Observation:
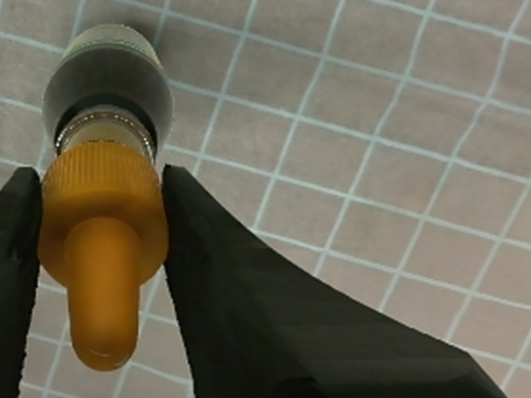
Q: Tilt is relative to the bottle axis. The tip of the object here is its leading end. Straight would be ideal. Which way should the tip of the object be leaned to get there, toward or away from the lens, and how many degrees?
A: Away from the lens, 8°

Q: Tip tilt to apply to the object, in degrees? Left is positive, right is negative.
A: -4°

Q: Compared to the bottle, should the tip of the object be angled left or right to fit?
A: Right.

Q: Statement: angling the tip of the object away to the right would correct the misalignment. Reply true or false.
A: true
